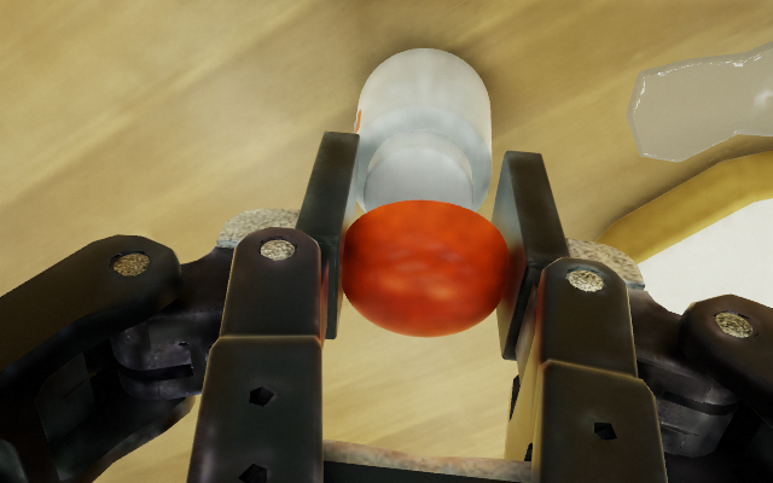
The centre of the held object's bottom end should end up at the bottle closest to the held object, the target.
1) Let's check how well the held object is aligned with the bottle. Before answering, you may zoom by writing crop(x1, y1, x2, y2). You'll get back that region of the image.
crop(250, 30, 570, 350)
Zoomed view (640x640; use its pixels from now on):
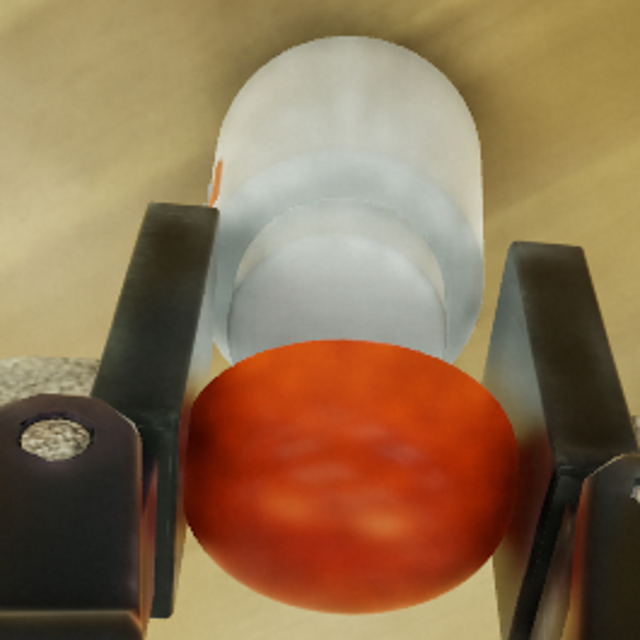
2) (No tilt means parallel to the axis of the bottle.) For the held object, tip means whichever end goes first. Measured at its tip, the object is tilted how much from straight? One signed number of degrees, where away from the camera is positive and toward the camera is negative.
-20°
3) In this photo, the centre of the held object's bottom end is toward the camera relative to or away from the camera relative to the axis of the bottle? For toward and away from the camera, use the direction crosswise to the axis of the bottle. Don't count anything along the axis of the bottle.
Away
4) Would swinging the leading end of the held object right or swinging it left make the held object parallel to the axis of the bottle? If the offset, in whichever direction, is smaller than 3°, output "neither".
neither
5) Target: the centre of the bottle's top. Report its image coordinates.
(335, 339)
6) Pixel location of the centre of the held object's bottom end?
(347, 450)
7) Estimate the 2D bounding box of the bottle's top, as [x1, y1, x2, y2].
[225, 236, 447, 434]
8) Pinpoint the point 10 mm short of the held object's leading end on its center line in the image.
(342, 542)
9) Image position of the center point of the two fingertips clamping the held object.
(354, 306)
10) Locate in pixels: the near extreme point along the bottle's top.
(341, 234)
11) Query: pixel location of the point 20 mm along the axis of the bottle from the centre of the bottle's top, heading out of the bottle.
(328, 444)
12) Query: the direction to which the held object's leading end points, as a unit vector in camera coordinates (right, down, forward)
[0.08, -0.77, 0.63]
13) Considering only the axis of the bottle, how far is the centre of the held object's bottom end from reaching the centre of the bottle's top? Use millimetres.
17.2 mm
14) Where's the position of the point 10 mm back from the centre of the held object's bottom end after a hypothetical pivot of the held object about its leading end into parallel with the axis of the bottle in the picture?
(345, 513)
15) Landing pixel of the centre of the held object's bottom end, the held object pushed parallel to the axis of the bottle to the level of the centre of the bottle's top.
(351, 360)
